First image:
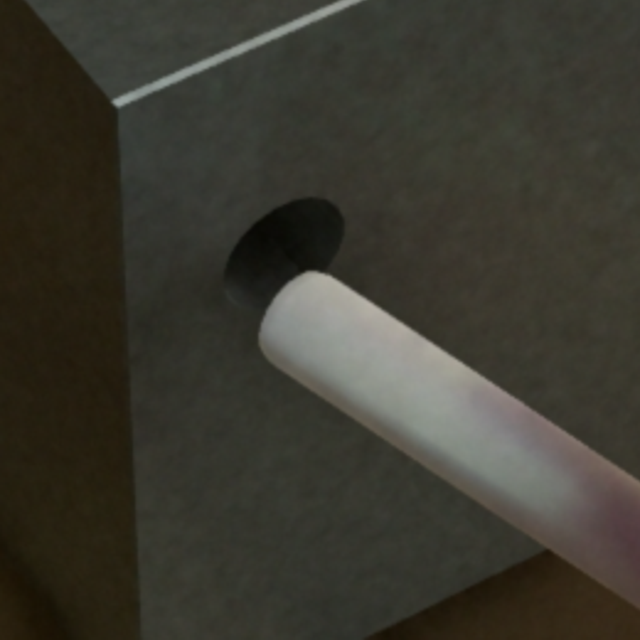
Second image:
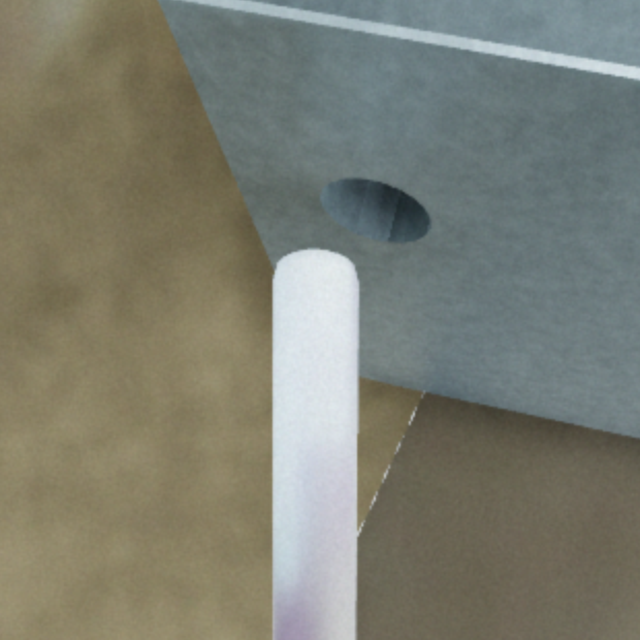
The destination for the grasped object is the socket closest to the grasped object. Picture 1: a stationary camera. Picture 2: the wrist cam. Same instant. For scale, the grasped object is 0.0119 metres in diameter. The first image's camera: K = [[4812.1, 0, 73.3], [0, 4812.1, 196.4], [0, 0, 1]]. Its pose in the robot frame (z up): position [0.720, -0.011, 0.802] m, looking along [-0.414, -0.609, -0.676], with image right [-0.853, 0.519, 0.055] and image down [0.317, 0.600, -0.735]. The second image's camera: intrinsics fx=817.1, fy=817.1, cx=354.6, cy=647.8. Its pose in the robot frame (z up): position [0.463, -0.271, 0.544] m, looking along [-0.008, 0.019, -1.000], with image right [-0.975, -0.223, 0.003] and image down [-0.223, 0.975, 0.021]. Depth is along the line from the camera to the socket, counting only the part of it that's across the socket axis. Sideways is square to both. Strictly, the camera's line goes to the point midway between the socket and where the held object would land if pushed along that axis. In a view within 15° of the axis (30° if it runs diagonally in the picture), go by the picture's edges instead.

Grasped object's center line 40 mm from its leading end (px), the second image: [314, 546]
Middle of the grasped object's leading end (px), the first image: [288, 311]
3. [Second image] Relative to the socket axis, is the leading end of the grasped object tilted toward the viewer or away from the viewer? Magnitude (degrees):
Away, 5 deg
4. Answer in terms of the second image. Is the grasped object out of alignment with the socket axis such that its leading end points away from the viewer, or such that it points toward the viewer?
Away
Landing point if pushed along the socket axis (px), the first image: [240, 254]
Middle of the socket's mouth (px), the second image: [375, 212]
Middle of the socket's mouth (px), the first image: [284, 253]
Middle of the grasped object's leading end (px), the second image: [315, 264]
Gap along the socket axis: 10.4 mm
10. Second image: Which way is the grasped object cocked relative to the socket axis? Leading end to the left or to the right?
Left
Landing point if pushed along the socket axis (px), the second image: [333, 192]
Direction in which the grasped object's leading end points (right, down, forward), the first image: [-0.70, -0.47, 0.54]
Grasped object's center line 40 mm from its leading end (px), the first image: [555, 489]
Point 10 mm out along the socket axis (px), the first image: [330, 307]
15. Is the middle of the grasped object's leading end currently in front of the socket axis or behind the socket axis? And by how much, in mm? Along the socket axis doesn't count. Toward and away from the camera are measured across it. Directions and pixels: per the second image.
In front, 1.7 mm
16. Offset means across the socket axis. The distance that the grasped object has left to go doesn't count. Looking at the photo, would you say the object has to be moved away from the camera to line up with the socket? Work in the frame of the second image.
Yes
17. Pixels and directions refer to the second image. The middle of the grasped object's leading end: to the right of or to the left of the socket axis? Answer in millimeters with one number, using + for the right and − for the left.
-6.4
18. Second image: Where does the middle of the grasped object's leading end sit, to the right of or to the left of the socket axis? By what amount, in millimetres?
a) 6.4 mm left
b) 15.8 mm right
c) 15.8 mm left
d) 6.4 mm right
a
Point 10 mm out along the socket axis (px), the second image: [358, 280]
